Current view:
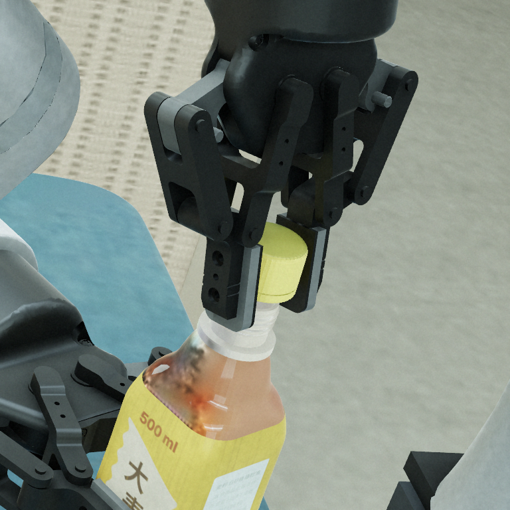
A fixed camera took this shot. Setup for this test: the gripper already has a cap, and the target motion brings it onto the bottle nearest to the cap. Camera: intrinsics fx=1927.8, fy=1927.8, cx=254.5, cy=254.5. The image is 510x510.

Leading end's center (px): (258, 282)
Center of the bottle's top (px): (251, 293)
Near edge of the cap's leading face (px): (252, 300)
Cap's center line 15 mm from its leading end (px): (268, 252)
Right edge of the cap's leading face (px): (294, 294)
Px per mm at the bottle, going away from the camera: 1.2
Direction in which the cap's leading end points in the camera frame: [-0.26, 0.83, 0.49]
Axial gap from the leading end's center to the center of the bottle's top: 6.8 mm
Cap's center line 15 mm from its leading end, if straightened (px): (269, 253)
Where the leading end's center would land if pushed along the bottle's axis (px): (254, 296)
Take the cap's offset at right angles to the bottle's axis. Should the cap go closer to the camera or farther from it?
Farther
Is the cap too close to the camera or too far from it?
Too close
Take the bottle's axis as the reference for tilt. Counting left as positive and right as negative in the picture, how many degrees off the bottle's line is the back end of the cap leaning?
2°
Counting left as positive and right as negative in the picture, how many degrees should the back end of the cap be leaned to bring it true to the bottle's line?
-2°
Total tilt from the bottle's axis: 3°
